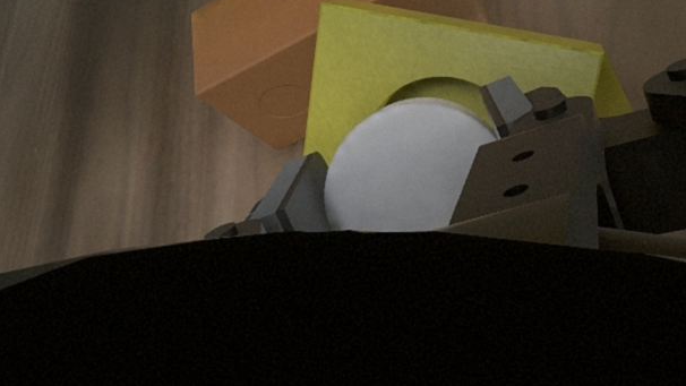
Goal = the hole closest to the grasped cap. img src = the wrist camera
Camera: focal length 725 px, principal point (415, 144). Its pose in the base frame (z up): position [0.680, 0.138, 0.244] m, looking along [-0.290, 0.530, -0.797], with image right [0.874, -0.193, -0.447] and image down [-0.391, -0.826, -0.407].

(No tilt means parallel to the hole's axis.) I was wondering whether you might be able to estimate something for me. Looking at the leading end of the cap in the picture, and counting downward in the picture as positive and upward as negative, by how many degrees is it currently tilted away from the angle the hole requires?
+8°
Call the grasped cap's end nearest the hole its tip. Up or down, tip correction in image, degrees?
Up 8°
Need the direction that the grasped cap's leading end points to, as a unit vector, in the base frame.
[-0.18, 0.61, -0.77]
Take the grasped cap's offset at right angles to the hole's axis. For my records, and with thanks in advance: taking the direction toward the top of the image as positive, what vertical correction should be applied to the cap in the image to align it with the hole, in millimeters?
-4.0 mm
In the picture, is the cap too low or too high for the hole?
It's too high in the picture.
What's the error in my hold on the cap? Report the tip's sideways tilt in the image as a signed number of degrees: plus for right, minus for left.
-8°
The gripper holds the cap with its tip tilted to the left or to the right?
The tip is tilted to the left.
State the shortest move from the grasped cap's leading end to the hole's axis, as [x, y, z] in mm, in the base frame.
[-3.9, -1.9, -1.7]
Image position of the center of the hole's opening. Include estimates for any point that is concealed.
(442, 157)
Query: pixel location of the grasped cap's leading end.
(425, 183)
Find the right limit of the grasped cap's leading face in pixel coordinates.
(512, 186)
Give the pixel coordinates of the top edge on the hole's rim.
(443, 76)
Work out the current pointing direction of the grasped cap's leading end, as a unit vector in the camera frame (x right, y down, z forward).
[0.07, -0.11, 0.99]
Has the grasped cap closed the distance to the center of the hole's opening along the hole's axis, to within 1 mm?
No
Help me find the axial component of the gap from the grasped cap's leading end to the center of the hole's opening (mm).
35.5 mm
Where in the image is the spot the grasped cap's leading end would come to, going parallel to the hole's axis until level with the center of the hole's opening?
(451, 143)
